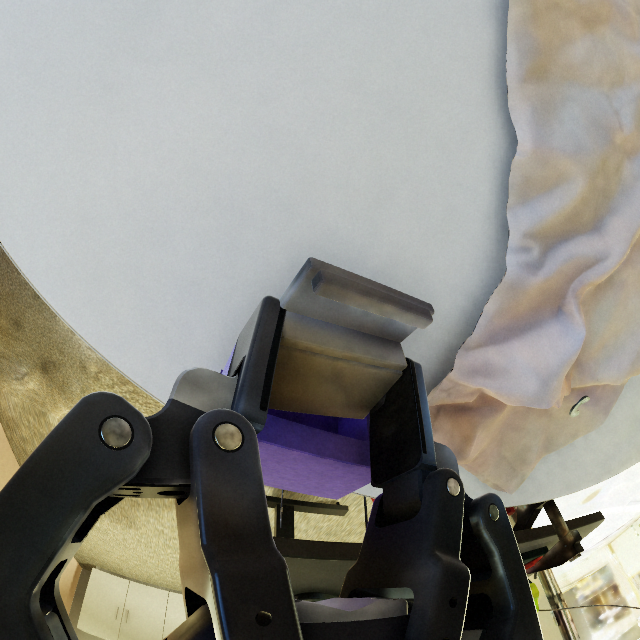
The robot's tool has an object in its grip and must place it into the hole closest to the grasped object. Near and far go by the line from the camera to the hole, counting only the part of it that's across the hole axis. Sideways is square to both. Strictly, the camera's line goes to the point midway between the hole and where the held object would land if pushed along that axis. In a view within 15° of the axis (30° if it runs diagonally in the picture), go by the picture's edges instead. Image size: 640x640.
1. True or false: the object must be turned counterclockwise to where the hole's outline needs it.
False
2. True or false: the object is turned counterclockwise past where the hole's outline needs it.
True
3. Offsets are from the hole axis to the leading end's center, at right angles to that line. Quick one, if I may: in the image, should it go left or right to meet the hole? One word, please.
right
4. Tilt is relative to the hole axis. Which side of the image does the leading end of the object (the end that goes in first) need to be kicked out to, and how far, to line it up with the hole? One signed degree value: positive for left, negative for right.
-4.8°
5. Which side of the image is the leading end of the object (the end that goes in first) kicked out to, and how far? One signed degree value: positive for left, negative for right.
4.8°
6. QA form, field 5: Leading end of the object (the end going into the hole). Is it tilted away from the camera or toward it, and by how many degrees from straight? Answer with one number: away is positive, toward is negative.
1.7°
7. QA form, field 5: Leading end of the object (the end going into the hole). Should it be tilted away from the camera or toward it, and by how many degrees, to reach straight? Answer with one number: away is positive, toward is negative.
-1.7°
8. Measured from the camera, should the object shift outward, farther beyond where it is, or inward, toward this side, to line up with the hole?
Outward
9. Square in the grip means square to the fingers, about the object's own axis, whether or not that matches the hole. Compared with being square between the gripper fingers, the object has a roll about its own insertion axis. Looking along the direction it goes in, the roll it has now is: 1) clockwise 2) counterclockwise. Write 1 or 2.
2
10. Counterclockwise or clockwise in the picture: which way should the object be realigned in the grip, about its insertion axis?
clockwise
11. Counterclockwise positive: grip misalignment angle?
+12.4°
